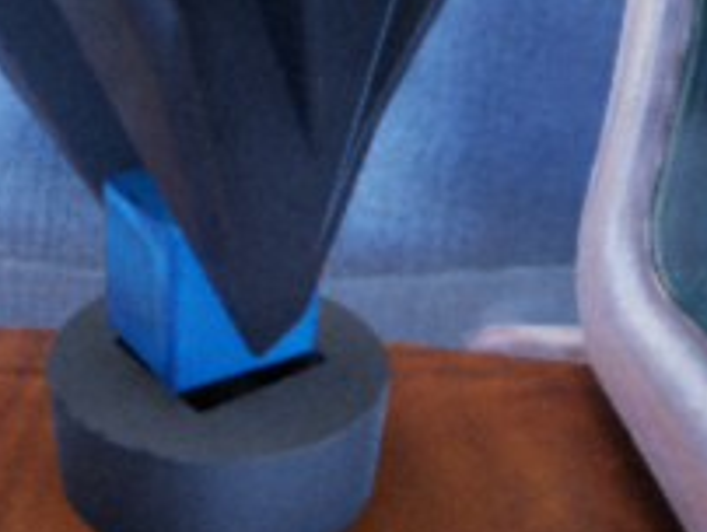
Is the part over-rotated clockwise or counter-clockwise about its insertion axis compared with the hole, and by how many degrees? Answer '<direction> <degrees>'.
clockwise 6
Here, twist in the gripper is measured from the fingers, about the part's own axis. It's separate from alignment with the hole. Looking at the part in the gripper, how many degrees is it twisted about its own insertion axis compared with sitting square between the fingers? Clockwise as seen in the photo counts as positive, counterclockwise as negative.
5°
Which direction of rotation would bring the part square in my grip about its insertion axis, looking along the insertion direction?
Counterclockwise
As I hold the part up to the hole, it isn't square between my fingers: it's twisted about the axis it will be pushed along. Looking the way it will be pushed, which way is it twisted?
Clockwise
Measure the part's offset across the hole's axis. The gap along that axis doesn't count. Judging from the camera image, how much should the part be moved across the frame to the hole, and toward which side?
2.3 mm toward the right
